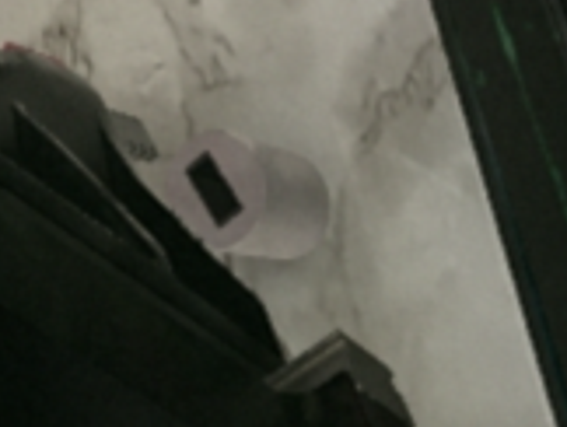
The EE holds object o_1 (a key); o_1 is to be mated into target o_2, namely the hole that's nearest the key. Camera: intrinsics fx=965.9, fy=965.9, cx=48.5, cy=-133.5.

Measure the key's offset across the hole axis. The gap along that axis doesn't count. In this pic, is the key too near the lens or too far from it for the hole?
Too near
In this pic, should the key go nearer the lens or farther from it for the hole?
Farther
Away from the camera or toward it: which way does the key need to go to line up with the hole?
away
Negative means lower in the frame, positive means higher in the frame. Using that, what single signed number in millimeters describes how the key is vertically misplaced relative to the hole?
+6.9 mm
